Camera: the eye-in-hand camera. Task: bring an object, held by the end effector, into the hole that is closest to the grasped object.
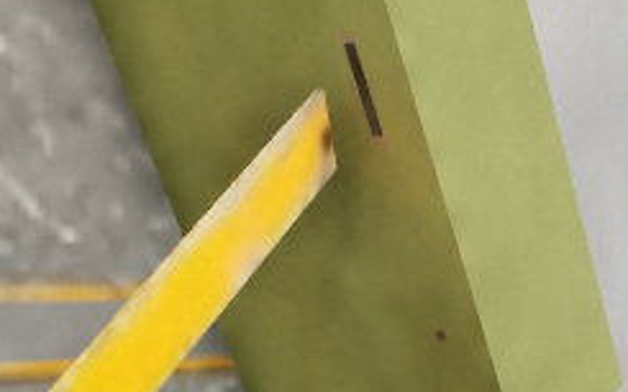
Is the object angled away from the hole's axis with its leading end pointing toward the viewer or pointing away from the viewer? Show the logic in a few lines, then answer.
If it were straight, the object would be seen about 46° from end-on
It's seen about 39° from end-on
Its back end leans 46 - 39 = 7° toward the viewer, so its leading end points away from the viewer
Final answer: away

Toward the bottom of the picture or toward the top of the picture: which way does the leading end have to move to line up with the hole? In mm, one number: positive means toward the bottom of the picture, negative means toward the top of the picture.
-1.2

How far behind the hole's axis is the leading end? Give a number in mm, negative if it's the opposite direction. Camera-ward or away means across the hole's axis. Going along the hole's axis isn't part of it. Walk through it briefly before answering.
Leading end at [327, 128], hole at [363, 90]
Gap along the axis ≈ 2.9 mm
Pushed straight in, it lands at [341, 118]
Its miss has a component of 34.4 px away from the viewer
Scale that way ≈ 5.78 px/mm
Offset = 34.4 / 5.78 = 6.0 mm
Final answer: 6.0

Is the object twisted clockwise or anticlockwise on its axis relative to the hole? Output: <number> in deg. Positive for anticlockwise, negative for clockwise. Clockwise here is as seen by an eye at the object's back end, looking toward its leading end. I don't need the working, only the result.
-14

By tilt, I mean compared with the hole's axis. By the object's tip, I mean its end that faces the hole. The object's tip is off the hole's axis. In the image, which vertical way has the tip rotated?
Up

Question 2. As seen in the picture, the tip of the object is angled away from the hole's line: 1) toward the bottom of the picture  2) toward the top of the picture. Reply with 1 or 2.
2
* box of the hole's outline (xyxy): [344, 42, 382, 136]
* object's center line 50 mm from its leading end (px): [126, 371]
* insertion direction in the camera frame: [0.61, -0.54, 0.58]
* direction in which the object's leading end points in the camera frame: [0.43, -0.63, 0.64]
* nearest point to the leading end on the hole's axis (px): [350, 100]
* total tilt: 12°
